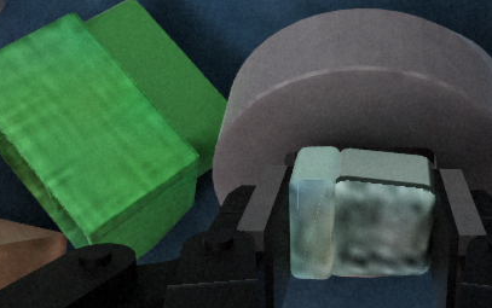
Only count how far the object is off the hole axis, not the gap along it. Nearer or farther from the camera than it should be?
nearer
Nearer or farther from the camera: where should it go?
farther
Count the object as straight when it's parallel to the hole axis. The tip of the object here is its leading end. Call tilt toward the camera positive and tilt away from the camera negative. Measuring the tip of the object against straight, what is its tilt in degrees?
-21°
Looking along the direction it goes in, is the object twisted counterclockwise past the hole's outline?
No.
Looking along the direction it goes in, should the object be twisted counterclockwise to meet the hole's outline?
Yes.
